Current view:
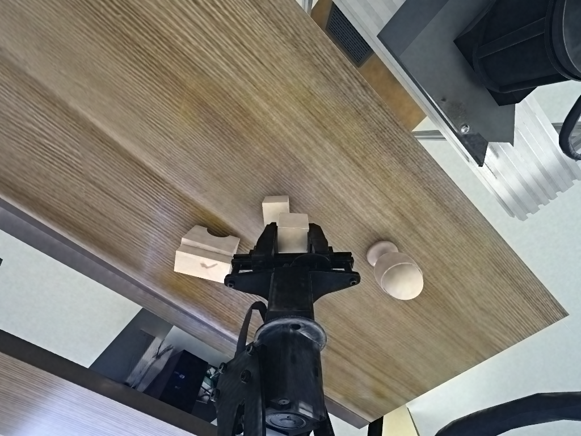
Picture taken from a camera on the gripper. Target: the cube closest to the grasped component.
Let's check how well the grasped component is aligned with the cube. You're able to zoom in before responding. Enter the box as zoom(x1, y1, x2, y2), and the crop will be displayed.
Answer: zoom(240, 160, 350, 270)
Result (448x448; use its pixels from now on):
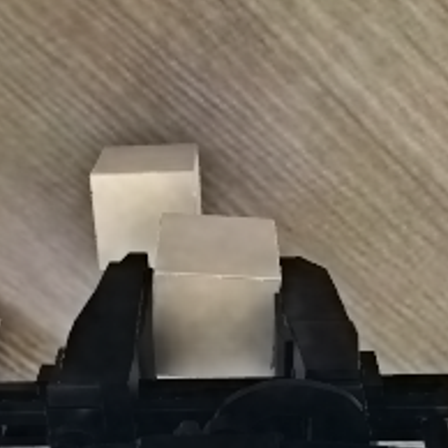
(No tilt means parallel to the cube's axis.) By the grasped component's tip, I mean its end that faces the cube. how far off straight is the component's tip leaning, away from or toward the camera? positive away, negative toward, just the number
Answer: -7.5°
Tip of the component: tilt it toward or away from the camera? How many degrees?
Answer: Away, 7.5°
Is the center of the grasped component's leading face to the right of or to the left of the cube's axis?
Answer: right
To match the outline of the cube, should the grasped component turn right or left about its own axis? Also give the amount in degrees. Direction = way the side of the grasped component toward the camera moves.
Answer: left, 5.9°
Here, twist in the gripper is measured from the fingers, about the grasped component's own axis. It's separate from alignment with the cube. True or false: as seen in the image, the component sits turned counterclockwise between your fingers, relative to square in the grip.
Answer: False
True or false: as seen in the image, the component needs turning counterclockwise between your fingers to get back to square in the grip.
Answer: True
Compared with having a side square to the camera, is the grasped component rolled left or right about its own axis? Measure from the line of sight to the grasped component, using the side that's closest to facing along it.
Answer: right
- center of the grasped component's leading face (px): (214, 262)
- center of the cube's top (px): (145, 222)
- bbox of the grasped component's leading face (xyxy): [158, 210, 274, 311]
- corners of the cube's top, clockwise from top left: (88, 174), (194, 170), (200, 268), (98, 272)
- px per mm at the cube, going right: 3.5
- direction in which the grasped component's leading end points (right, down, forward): [0.02, -0.48, 0.88]
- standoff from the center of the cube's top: 21.7 mm
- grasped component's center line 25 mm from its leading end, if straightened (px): (213, 304)
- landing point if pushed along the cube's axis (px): (215, 233)
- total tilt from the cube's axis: 7.6°
